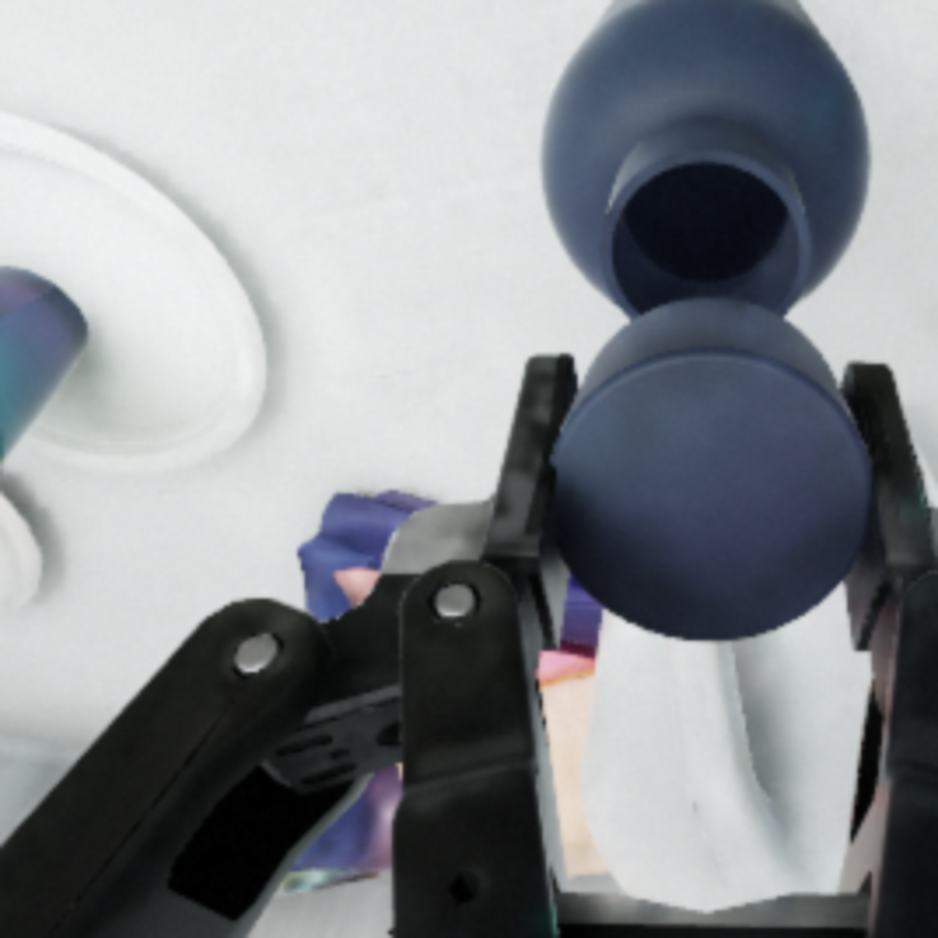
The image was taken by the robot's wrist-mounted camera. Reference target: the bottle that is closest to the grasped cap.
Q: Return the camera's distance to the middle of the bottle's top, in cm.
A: 14.5 cm

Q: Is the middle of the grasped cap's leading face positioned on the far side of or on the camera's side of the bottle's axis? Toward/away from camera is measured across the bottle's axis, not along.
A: Far side

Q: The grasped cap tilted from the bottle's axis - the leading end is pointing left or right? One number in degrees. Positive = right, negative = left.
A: 0

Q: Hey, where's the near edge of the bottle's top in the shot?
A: [705, 148]

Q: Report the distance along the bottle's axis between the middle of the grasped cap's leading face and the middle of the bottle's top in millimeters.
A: 25.4 mm

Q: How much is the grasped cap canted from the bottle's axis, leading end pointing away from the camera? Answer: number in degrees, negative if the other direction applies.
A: +12

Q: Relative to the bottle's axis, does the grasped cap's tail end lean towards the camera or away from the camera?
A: Towards

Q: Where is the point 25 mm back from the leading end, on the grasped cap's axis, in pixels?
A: [709, 498]

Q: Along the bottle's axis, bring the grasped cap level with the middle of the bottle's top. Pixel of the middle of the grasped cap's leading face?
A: [709, 350]

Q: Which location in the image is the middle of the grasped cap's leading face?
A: [709, 427]

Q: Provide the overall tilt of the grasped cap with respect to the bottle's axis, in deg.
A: 12 deg
